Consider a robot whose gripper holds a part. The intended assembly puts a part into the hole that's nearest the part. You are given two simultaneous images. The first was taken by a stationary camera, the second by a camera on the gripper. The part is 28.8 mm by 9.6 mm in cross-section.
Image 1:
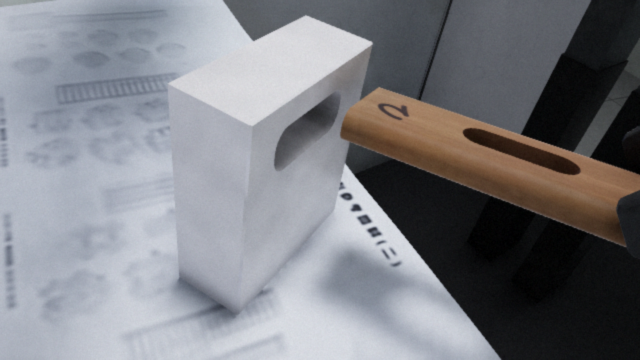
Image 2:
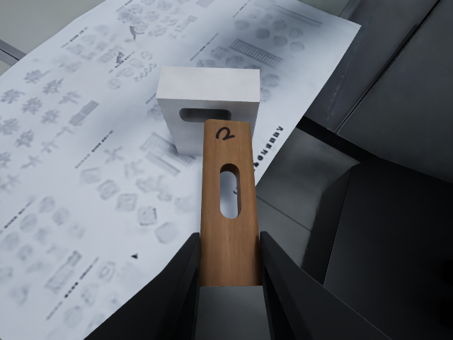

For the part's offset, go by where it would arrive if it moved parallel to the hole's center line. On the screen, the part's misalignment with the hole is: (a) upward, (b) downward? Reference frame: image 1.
(a) upward
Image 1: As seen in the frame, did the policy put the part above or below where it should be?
Above
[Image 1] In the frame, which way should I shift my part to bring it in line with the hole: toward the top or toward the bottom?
bottom
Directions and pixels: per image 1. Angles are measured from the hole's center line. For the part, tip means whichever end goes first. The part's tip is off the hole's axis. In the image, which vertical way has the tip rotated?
Down
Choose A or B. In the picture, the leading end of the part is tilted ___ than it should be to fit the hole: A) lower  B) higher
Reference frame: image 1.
A
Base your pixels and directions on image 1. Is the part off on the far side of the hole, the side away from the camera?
Yes
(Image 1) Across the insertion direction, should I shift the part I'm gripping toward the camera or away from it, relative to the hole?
I should shift it toward the camera.
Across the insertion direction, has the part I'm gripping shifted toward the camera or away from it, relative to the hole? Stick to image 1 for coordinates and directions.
It has shifted away from the camera.
